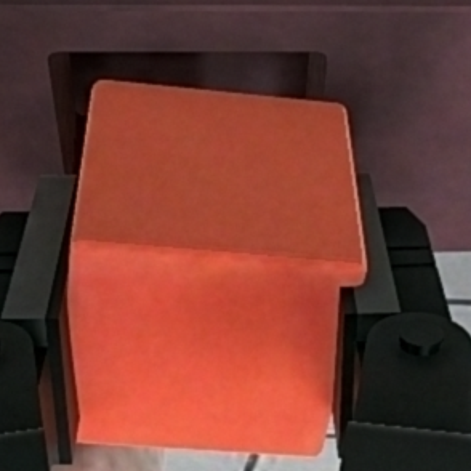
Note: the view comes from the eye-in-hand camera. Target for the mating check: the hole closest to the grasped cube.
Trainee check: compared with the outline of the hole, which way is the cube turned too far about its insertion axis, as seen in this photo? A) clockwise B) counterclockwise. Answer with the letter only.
A

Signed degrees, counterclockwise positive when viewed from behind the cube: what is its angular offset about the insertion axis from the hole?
-6.2

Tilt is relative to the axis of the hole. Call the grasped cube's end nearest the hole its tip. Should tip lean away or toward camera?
toward

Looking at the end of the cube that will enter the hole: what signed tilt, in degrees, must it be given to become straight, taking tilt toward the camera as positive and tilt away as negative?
15.6°

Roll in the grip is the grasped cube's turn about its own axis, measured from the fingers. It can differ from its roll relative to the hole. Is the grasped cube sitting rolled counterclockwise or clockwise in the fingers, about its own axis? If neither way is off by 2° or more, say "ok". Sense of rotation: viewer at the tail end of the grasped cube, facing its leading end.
Clockwise

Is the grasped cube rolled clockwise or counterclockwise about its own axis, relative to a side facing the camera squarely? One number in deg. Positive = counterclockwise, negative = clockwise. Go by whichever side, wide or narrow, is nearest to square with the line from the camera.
-5.6

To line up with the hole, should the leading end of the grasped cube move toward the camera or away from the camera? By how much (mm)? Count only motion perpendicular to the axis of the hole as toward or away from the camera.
Away, 0.6 mm

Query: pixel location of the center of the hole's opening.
x=190, y=140

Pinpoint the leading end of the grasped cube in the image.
x=208, y=188

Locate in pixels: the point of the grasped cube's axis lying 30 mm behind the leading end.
x=206, y=332

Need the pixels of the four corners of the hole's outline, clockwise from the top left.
x=46, y=51, x=328, y=51, x=310, y=214, x=70, y=216

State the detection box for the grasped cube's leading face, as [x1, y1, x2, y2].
[81, 75, 347, 287]

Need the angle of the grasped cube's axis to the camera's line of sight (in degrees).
38.0°

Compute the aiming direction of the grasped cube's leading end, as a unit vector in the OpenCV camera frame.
[-0.05, -0.62, 0.78]

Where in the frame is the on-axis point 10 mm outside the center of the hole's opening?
x=190, y=193

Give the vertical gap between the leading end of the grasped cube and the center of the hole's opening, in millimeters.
9.6 mm

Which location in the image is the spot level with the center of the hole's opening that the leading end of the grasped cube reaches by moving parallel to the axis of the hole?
x=207, y=137

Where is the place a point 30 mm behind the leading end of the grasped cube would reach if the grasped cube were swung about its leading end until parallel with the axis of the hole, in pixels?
x=210, y=370
